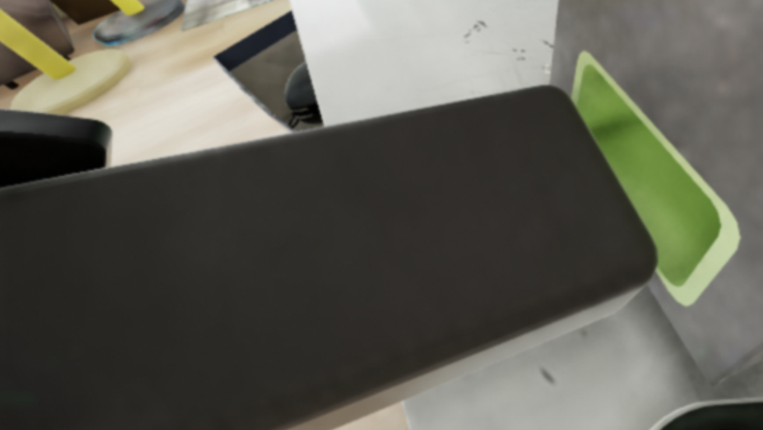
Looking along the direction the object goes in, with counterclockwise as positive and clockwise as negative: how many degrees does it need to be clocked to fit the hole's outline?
8°
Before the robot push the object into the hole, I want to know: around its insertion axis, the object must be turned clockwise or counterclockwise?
Counterclockwise
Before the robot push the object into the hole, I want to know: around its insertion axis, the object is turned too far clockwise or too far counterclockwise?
Too far clockwise
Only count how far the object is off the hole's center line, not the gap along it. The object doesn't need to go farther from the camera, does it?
No, it doesn't.
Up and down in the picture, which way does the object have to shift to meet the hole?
Up
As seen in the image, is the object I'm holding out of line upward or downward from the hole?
downward
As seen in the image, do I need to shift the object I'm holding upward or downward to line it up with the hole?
upward
